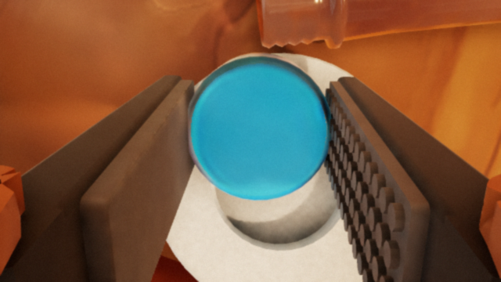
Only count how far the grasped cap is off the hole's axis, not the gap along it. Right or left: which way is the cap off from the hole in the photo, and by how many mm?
Left, 5.8 mm
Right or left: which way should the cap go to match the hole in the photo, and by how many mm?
Right, 5.8 mm
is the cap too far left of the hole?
yes
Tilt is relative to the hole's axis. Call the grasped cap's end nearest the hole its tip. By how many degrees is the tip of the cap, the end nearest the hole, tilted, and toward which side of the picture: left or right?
2° to the right
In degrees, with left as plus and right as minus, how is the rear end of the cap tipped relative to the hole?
+2°
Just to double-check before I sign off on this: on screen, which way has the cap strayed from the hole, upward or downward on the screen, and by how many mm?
Upward, 16.5 mm
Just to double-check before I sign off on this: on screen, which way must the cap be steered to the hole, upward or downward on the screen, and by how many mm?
Downward, 16.5 mm
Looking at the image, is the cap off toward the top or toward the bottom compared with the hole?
It's off toward the top of the image.
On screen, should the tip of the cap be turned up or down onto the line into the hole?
down
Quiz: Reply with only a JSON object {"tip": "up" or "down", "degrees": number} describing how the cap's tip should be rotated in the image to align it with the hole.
{"tip": "down", "degrees": 18}
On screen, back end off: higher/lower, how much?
Lower, 18°
